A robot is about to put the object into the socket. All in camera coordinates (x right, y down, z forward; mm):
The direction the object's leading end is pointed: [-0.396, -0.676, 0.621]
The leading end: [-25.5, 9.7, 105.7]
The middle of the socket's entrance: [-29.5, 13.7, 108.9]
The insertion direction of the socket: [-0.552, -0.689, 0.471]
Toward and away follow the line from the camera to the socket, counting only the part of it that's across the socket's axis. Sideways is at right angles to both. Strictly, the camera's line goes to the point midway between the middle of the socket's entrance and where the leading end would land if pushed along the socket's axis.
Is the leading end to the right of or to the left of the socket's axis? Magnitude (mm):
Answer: 4.3 mm right

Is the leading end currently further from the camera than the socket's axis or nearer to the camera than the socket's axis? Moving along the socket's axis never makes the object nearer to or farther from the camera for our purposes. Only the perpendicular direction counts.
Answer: Nearer

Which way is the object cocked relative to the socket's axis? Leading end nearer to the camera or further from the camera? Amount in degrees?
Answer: 8° further

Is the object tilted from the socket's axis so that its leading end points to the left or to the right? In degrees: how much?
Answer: 9° right
